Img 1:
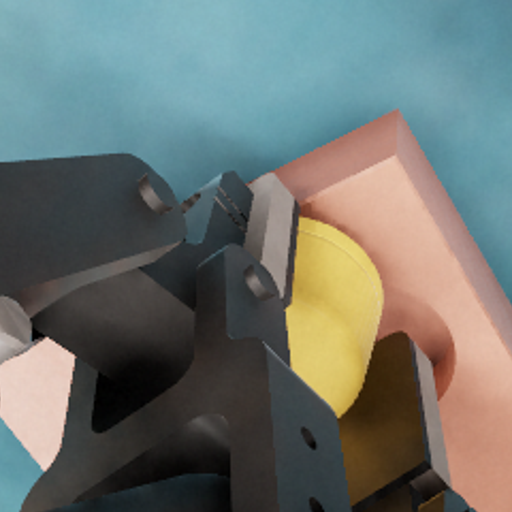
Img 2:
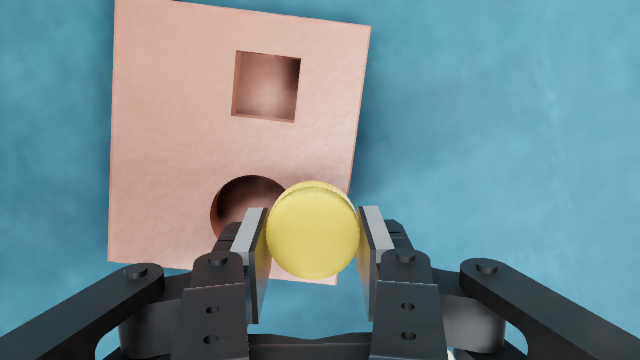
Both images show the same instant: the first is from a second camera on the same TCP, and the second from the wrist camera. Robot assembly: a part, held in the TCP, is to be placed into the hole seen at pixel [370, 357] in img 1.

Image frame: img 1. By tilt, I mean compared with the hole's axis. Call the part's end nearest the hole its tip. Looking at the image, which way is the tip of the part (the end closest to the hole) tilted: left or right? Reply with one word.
right
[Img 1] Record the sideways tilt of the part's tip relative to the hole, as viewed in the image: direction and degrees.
Right, 5°
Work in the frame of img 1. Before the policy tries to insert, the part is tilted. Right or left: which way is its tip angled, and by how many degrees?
Right, 5 degrees
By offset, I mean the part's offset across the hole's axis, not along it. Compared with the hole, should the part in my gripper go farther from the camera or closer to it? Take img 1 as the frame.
It should go farther from the camera.
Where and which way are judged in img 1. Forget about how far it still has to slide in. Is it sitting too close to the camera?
Yes
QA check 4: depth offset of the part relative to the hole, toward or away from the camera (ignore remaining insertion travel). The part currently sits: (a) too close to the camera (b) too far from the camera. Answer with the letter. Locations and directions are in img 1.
a
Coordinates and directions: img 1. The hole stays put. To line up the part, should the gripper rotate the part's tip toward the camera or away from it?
Rotate the tip 5° away from the camera.
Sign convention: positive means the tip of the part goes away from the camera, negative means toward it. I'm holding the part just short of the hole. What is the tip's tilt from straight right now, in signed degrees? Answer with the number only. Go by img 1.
-5
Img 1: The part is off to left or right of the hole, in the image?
Left
